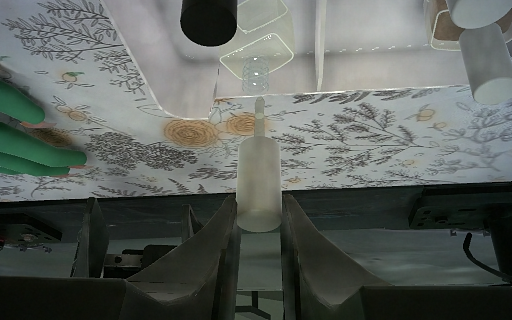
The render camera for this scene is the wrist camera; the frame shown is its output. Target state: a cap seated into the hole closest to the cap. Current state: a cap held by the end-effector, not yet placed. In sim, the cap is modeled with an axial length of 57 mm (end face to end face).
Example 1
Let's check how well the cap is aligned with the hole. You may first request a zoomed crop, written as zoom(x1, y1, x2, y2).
zoom(200, 70, 310, 180)
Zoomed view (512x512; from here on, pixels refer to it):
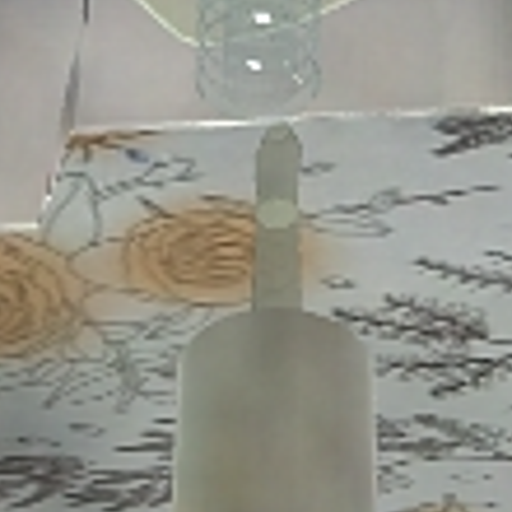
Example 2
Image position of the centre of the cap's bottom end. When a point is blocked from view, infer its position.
x=278, y=130
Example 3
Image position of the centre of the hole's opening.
x=257, y=89
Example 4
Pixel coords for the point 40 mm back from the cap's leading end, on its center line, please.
x=274, y=503
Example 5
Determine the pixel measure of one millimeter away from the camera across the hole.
6.9
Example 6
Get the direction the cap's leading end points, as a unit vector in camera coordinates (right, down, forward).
[0.01, -0.79, 0.61]
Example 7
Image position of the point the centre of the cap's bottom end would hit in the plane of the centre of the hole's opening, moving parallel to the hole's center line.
x=279, y=75
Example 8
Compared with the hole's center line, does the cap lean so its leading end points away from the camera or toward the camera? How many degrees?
Away, 9.4 deg
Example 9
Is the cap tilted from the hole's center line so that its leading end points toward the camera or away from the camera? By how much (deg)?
Away, 9.4 deg
